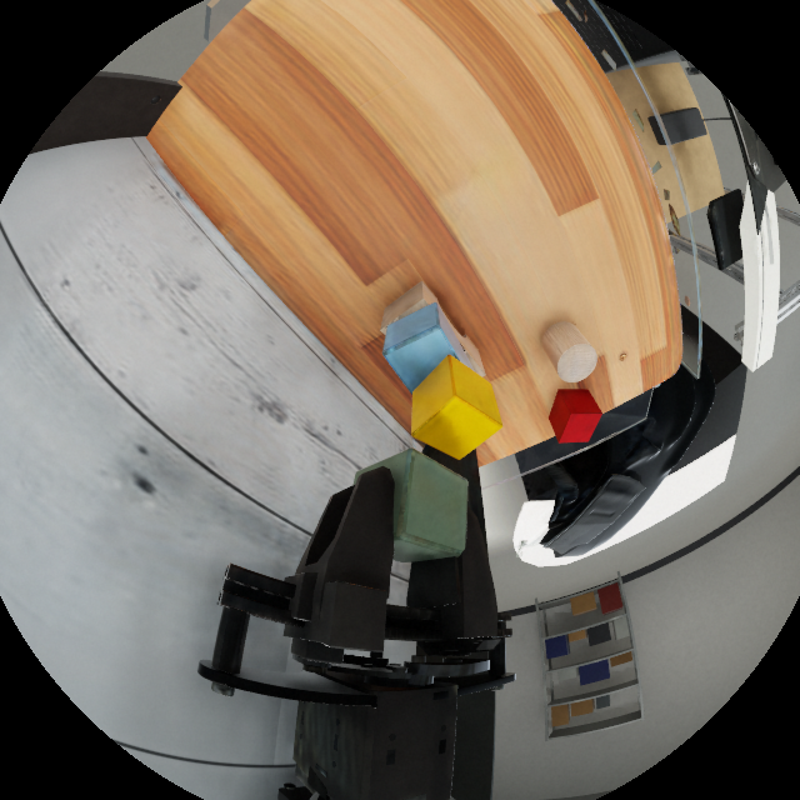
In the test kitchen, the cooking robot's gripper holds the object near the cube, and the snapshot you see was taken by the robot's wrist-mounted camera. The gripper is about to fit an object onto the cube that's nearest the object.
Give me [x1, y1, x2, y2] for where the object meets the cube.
[220, 350, 550, 680]
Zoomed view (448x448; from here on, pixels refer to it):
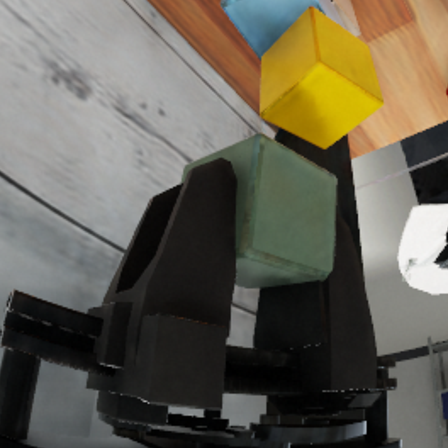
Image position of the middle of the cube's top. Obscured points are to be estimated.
(322, 111)
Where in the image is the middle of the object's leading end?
(259, 169)
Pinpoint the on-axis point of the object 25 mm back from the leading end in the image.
(248, 261)
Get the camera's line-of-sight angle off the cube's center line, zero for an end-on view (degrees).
46.8°
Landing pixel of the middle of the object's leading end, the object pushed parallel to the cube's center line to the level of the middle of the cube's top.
(261, 109)
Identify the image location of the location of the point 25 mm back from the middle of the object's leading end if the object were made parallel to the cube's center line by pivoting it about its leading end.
(257, 256)
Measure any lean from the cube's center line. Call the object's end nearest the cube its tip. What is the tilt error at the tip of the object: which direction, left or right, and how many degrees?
Right, 5.5°
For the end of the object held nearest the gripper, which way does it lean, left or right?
left
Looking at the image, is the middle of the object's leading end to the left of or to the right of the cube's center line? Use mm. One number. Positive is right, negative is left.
-18.4
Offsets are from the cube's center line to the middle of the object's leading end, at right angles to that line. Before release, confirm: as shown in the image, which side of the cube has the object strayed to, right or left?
Left
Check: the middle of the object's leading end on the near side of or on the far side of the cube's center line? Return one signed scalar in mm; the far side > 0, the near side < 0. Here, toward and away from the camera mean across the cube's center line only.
-2.6
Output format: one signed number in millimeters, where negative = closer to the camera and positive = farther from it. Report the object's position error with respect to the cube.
-2.6
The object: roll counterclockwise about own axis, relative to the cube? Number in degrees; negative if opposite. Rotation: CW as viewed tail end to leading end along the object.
-8.6
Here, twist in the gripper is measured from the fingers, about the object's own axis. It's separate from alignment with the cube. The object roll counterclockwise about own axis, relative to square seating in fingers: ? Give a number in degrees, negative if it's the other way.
-6.5
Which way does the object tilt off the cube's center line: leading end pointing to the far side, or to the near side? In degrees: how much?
near side, 9.0°
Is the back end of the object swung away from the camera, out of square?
Yes
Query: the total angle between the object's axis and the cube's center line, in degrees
10.5°
